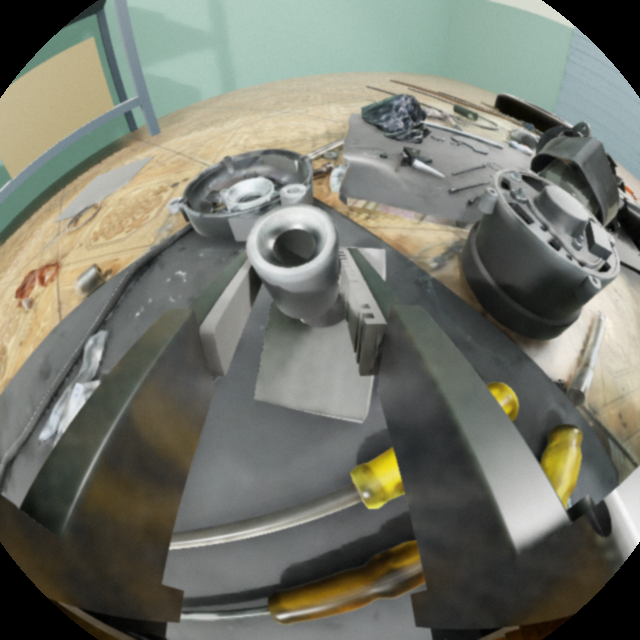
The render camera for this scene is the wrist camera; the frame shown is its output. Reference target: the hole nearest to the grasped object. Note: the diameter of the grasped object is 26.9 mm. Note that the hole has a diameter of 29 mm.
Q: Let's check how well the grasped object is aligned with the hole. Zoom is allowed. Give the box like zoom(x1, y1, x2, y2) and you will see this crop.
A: zoom(200, 190, 370, 360)
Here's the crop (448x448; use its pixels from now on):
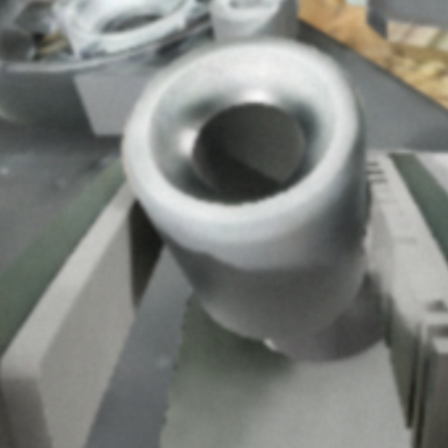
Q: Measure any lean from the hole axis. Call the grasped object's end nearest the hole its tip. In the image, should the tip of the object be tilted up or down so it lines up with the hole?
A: up
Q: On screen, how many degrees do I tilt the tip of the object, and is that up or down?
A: 3°, up
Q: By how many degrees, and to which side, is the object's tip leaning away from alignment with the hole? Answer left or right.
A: 10 degrees, left
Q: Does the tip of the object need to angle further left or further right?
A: Further right
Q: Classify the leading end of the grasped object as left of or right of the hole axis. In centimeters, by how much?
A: 0.53 cm left
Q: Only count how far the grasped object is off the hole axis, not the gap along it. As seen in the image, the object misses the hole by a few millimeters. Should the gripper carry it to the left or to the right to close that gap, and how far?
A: To the right, 5.3 mm
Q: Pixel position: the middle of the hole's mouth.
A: (324,273)
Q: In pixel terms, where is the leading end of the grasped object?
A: (277,255)
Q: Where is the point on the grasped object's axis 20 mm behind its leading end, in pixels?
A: (258,189)
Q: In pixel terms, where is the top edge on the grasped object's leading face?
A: (279,178)
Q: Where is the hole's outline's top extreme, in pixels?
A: (324,192)
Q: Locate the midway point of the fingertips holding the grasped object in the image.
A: (264,197)
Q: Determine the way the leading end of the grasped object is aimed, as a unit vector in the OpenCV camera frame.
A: [0.06, 0.30, 0.95]
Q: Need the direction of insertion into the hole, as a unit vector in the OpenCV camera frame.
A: [0.23, 0.24, 0.94]
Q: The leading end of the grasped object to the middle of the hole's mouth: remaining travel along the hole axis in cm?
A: 0.90 cm
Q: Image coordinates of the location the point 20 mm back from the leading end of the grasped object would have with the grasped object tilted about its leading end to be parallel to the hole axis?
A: (232,198)
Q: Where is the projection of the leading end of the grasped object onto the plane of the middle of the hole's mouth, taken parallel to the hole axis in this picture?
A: (292,275)
